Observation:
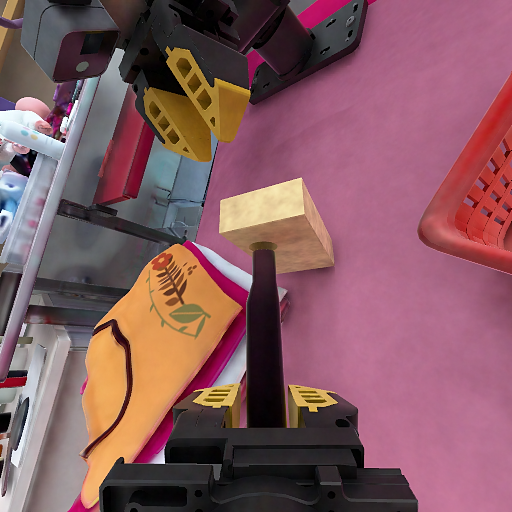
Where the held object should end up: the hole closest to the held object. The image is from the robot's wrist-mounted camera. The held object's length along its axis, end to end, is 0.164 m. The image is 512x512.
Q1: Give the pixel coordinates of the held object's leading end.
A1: (263, 252)
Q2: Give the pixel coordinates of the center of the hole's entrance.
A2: (263, 247)
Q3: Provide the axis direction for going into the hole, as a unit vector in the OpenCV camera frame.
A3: [-0.01, -0.93, 0.36]
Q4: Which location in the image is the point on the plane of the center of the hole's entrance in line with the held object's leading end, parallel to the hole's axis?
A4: (263, 238)
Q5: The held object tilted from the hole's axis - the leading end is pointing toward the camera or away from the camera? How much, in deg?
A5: Toward, 0.2°
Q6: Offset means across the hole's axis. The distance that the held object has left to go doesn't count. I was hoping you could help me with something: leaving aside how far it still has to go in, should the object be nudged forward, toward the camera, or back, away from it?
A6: back
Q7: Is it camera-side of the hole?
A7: Yes.
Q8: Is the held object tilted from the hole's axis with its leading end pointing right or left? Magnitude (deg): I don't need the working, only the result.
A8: Right, 1.1°
